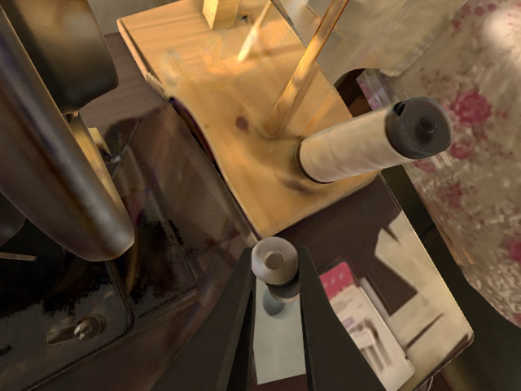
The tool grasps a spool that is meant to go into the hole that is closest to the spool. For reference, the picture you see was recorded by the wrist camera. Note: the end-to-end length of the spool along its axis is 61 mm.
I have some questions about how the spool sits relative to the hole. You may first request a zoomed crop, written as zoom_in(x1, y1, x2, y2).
zoom_in(230, 140, 480, 390)
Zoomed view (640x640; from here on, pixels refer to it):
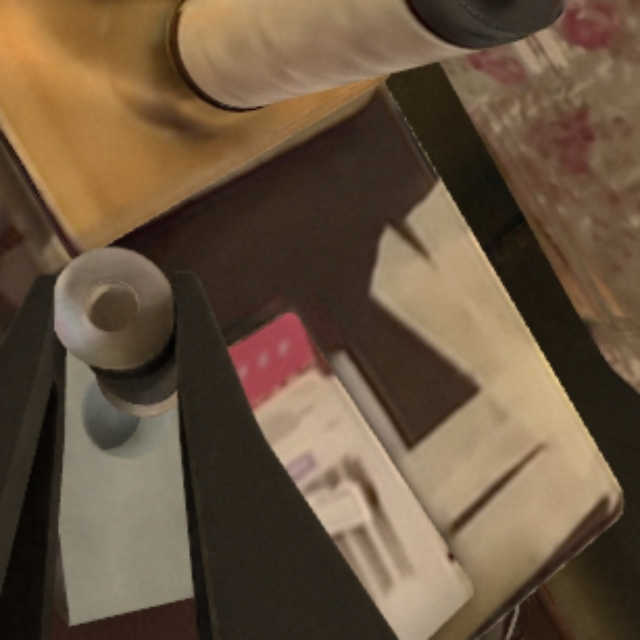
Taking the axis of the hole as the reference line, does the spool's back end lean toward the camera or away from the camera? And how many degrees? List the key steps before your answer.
Leading end at (143, 369)
50 mm back along its center line: (116, 324)
If it were straight, that would be at (243, 363)
The difference has a component of 116.8 px toward the camera
At about 6.1 px/mm, that's 116.8 / 6.1 = 19.1 mm
Its back end leans asin(19.1 / 50) = 22° that way, so its leading end points away from the camera
Final answer: Toward, 22°
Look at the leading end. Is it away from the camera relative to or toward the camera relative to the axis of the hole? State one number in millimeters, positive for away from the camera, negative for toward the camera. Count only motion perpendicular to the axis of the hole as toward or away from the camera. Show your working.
Leading end at (143, 369), hole at (127, 409)
Gap along the axis ≈ 35.3 mm
Pushed straight in, it lands at (101, 372)
Its miss has a component of 25.9 px toward the camera
Scale that way ≈ 3.79 px/mm
Offset = 25.9 / 3.79 = 6.8 mm
Final answer: -6.8
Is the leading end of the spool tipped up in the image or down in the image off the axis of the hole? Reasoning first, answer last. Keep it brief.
Leading end at (143, 369)
50 mm back along its center line: (116, 324)
If it were straight, that would be at (243, 363)
The difference has a component of 35.6 px up in the image
At about 6.64 px/mm, that's 35.6 / 6.64 = 5.4 mm
Its back end leans asin(5.4 / 50) = 6° that way, so its leading end points down in the image
Final answer: Down
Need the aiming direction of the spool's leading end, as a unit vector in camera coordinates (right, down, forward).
[0.16, 0.40, 0.90]
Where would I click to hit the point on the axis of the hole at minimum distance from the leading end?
(174, 414)
